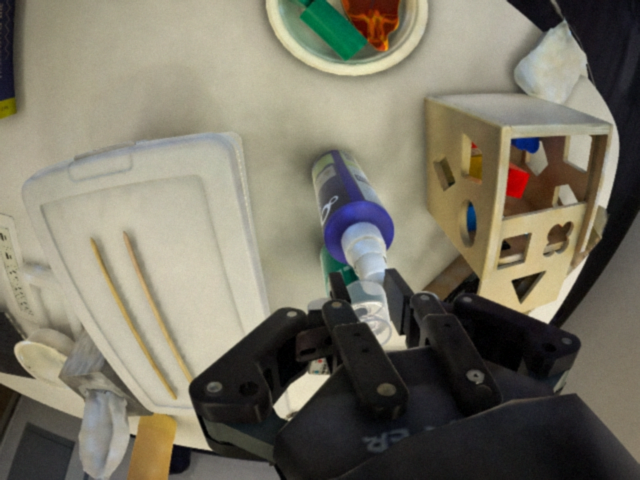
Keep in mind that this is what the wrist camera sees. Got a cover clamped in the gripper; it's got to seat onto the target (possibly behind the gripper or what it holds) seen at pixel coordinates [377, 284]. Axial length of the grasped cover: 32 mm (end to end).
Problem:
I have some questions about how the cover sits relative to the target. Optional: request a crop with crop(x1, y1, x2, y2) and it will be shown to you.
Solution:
crop(330, 260, 430, 360)
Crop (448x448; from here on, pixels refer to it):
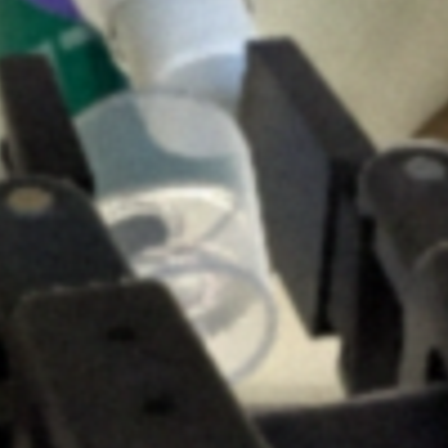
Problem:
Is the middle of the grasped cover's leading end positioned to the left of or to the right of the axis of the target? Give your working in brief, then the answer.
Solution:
Leading end at x=147, y=176, target at x=213, y=108
Gap along the axis ≈ 6.2 mm
Pushed straight on, it lands at x=137, y=143
Its miss has a component of 82.8 px to the left
Scale that way ≈ 7.93 px/mm
Offset = 82.8 / 7.93 = 10.4 mm
Final answer: left
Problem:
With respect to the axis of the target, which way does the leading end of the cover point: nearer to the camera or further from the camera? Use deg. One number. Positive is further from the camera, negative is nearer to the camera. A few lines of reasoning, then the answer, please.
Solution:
If it were straight, the cover would be seen about 45° from end-on
It's seen about 34° from end-on
Its rear end leans 45 - 34 = 11° nearer to the camera, so its leading end points further from the camera
Final answer: 11
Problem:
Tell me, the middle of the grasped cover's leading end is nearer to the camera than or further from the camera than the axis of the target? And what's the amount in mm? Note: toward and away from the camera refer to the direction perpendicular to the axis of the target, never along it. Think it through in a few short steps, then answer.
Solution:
Leading end at x=147, y=176, target at x=213, y=108
Gap along the axis ≈ 6.2 mm
Pushed straight on, it lands at x=137, y=143
Its miss has a component of 9.4 px further from the camera
Scale that way ≈ 5.76 px/mm
Offset = 9.4 / 5.76 = 1.6 mm
Final answer: further, 1.6 mm
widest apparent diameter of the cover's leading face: 209 px
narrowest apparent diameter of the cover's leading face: 172 px
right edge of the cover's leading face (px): x=246, y=143
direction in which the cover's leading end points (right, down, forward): [-0.03, -0.37, 0.93]
